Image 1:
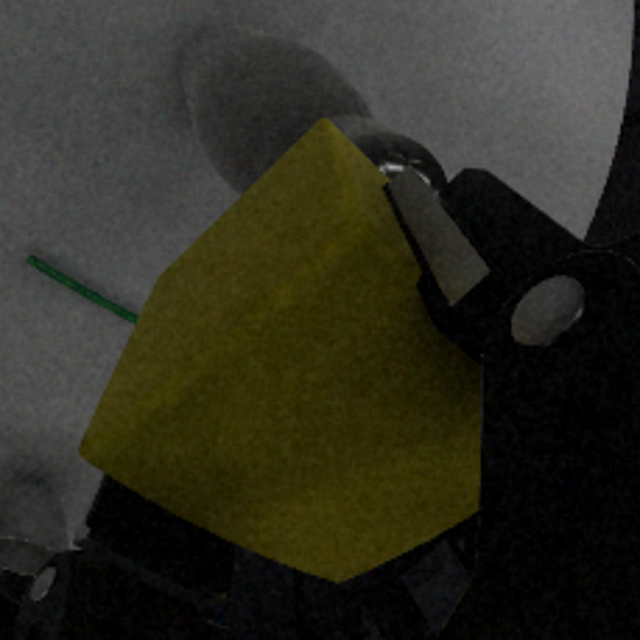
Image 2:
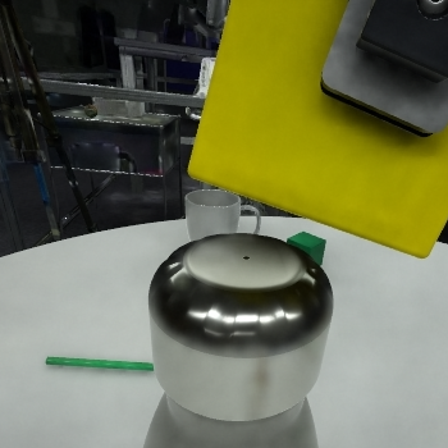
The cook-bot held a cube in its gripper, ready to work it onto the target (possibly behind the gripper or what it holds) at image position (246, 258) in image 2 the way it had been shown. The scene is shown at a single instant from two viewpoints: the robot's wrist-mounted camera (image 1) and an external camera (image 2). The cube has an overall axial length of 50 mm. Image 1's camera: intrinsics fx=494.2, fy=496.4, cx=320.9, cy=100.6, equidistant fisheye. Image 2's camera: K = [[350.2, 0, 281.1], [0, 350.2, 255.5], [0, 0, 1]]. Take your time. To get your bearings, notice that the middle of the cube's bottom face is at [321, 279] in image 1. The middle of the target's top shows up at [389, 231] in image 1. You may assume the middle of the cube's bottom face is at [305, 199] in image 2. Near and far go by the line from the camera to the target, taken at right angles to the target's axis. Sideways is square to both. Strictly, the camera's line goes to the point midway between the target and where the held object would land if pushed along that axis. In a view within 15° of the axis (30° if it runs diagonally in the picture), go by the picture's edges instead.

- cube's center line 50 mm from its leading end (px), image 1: [347, 472]
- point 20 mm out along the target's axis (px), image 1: [432, 272]
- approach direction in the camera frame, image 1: [-0.32, -0.20, 0.93]
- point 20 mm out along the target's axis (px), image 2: [252, 170]
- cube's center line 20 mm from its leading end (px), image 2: [334, 120]
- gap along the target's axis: 10.1 mm
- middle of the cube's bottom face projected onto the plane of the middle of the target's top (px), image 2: [300, 235]
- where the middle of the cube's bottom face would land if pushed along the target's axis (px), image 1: [307, 256]
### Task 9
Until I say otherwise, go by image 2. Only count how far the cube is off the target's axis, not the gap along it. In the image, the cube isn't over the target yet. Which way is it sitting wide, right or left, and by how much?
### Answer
Right, 12.4 mm
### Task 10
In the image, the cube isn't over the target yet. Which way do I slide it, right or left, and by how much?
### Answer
Left, 12.4 mm
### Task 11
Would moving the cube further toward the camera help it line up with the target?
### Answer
Yes
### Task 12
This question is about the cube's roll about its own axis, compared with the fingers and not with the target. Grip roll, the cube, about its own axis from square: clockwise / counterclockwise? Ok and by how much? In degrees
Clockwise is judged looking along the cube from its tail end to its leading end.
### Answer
counterclockwise, 1.8°
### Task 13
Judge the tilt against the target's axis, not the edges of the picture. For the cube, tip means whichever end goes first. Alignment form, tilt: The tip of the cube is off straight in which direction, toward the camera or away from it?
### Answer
The tip is off straight by 8.4° toward the camera.
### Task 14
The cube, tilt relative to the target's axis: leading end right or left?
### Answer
left
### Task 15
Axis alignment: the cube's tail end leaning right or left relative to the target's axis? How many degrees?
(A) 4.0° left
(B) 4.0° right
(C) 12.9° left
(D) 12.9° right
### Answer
D
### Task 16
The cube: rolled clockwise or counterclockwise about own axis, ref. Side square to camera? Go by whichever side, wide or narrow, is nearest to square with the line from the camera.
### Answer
counterclockwise
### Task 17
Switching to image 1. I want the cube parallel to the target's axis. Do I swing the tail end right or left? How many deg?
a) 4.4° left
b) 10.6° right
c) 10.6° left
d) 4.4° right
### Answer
b
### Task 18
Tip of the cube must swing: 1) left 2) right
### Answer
1
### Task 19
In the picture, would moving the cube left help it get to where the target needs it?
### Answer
No
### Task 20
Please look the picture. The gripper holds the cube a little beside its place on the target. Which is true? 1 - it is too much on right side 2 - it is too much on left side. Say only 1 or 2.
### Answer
2
